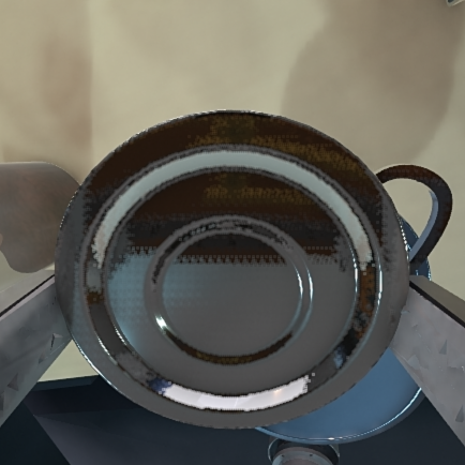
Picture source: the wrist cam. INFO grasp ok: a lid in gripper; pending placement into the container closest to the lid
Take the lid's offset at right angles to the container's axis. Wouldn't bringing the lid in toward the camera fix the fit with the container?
No

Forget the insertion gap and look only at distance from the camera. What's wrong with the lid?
Too close to the camera.

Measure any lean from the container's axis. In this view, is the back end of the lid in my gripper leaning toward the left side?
No

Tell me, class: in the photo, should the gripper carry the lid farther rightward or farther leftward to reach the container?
It should carry it farther rightward.

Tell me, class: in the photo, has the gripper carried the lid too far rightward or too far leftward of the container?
It has carried it too far leftward.
